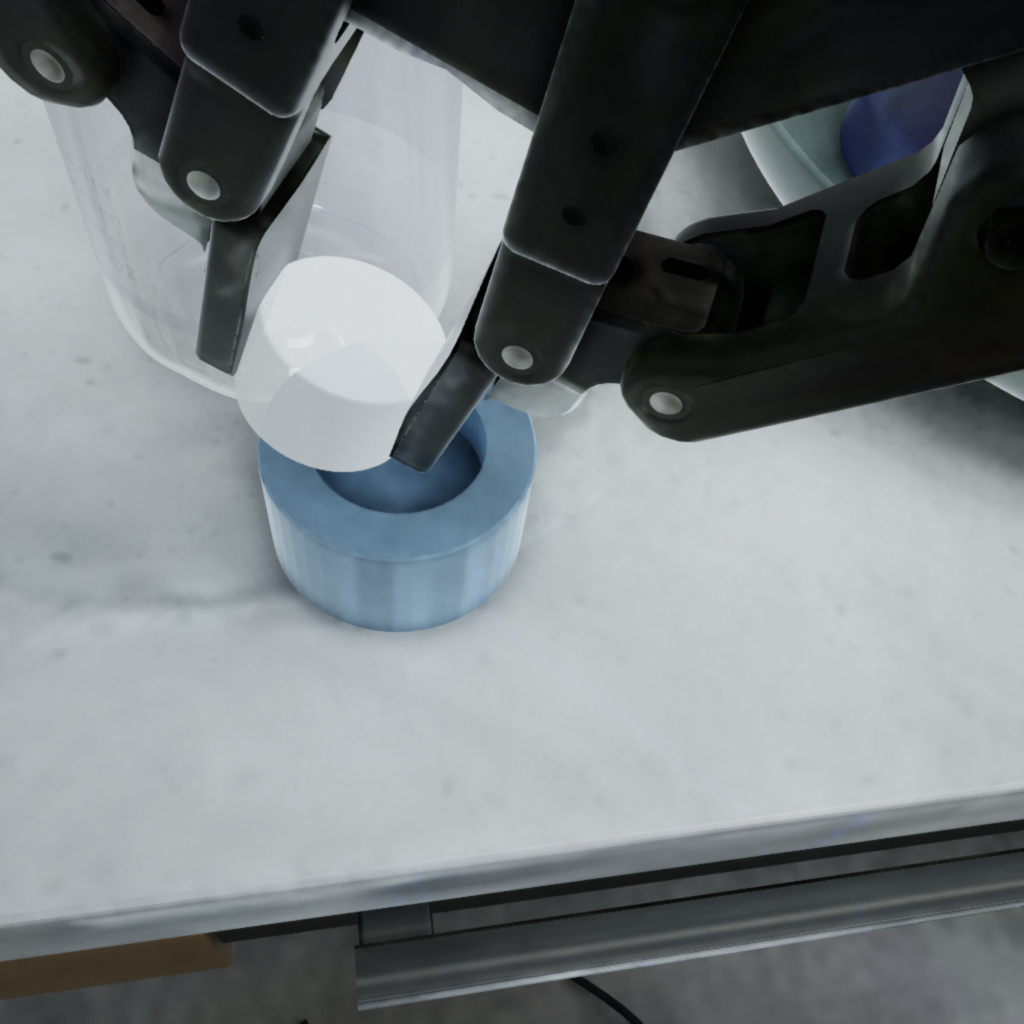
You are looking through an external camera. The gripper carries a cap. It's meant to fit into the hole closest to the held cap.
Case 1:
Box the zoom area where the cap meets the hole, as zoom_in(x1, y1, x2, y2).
zoom_in(80, 180, 660, 760)
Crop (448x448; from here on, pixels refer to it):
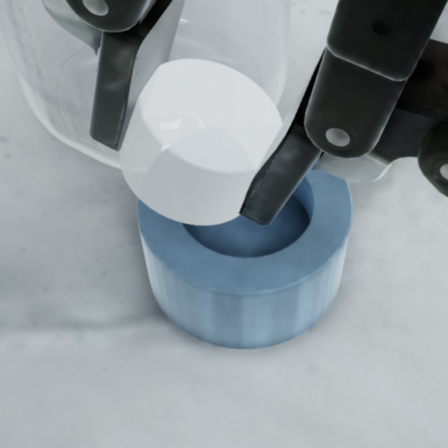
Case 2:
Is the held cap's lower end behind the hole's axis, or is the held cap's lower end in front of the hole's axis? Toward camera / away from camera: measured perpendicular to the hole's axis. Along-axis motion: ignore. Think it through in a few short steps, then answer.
Leading end at [190, 167], hole at [246, 200]
Gap along the axis ≈ 9.4 mm
Pushed straight in, it lands at [192, 195]
Its miss has a component of 7.4 px away from the viewer
Scale that way ≈ 3.56 px/mm
Offset = 7.4 / 3.56 = 2.1 mm
Answer: Behind
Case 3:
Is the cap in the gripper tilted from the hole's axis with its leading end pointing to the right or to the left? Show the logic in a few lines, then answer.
Leading end at [190, 167]
10 mm back along its center line: [203, 137]
If it were straight, that would be at [187, 135]
The difference has a component of 16.0 px to the right
At about 5.01 px/mm, that's 16.0 / 5.01 = 3.2 mm
Its tail end leans asin(3.2 / 10) = 19° that way, so its leading end points to the left
Answer: Left
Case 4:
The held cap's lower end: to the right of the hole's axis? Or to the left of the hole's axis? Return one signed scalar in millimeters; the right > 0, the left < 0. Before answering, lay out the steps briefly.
Leading end at [190, 167], hole at [246, 200]
Gap along the axis ≈ 9.4 mm
Pushed straight in, it lands at [192, 195]
Its miss has a component of 53.1 px to the left
Scale that way ≈ 4.52 px/mm
Offset = 53.1 / 4.52 = 11.7 mm
Answer: -11.7
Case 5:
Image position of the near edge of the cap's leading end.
[191, 224]
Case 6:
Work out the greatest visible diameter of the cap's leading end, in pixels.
142 px
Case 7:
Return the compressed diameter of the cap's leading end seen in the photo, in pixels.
103 px
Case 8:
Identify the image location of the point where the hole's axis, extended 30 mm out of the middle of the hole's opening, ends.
[246, 105]
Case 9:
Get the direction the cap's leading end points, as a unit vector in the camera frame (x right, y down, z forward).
[-0.41, 0.53, 0.75]
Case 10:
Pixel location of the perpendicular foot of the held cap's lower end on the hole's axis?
[246, 173]
